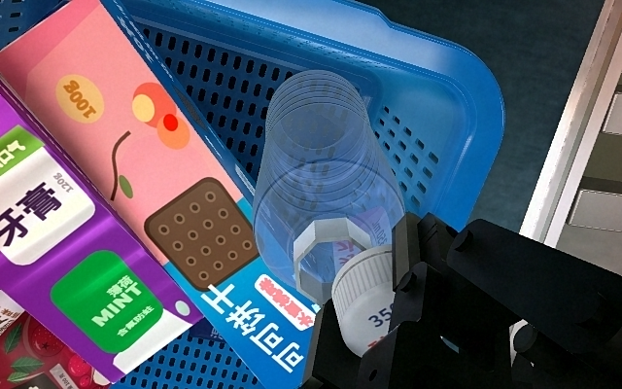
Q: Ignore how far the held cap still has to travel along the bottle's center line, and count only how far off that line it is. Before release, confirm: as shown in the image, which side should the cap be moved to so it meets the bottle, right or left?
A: Left
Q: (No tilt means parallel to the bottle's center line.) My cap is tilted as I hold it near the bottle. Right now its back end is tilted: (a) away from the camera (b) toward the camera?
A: a
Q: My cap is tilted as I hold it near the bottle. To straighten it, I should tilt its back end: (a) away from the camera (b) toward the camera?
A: b
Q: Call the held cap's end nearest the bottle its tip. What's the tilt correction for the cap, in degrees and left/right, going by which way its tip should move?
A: 4° right
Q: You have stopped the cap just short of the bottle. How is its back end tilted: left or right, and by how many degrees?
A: Right, 4°
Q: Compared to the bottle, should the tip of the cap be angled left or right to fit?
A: Right.
